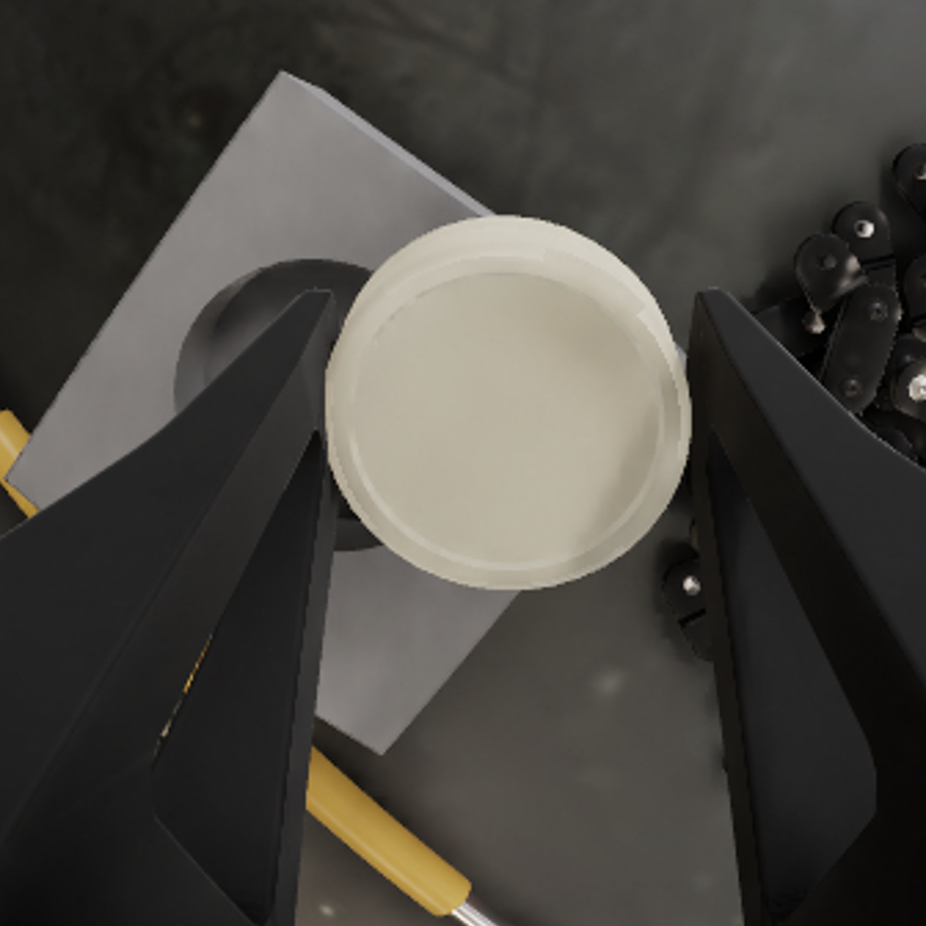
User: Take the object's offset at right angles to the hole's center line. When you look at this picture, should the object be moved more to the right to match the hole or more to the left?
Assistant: left
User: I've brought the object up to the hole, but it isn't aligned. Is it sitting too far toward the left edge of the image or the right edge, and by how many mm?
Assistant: The right edge, 26.6 mm
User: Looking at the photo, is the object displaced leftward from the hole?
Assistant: No
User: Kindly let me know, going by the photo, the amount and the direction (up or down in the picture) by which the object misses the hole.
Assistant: Up, 9.1 mm
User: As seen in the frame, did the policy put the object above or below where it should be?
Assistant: Above
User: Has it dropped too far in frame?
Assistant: No
